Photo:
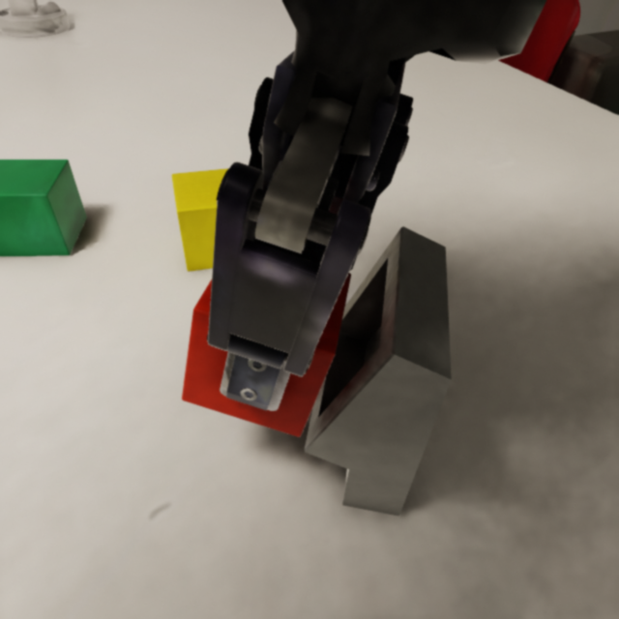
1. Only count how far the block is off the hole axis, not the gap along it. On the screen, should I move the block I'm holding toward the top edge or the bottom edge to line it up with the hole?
top

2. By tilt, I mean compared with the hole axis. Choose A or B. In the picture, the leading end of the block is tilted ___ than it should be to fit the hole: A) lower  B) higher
B

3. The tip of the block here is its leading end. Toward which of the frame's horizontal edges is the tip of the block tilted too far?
Toward the top edge

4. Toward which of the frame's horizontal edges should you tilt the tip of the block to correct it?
Toward the bottom edge

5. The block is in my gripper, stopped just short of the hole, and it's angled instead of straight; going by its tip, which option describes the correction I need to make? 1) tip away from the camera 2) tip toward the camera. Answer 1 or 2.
1

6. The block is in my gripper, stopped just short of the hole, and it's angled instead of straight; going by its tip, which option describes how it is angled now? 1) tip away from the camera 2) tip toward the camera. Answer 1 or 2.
2

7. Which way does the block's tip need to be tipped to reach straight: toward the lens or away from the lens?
Away from the lens, by 8°.
